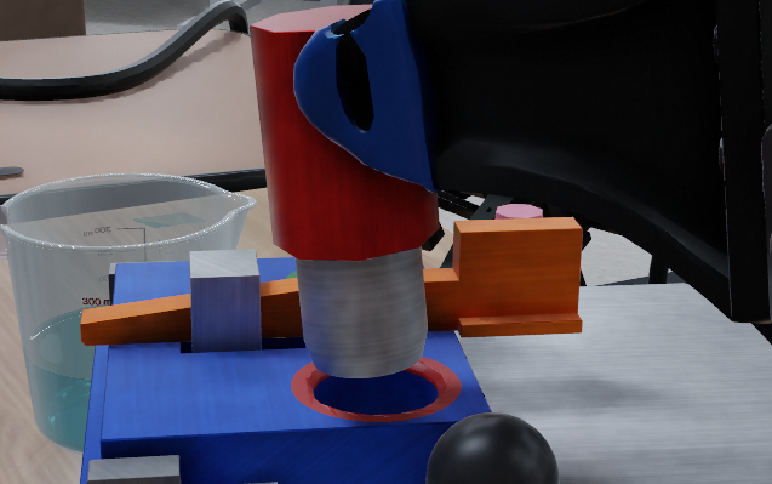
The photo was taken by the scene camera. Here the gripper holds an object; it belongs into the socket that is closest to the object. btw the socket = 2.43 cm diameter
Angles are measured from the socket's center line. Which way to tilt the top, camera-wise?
Toward the camera.
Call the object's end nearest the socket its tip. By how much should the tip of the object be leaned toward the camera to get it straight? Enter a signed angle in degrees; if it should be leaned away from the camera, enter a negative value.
-3°
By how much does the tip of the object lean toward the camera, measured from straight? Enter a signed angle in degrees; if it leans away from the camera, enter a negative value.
3°
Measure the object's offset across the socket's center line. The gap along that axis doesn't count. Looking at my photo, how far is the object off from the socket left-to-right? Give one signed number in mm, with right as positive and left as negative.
-1.5 mm
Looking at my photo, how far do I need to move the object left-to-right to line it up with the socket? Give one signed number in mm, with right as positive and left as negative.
+1.5 mm
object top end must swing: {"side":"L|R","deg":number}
{"side":"R","deg":5}
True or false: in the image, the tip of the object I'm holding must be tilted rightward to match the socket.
False
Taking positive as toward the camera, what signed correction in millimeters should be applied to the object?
-9.7 mm
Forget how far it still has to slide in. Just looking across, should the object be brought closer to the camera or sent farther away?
farther away
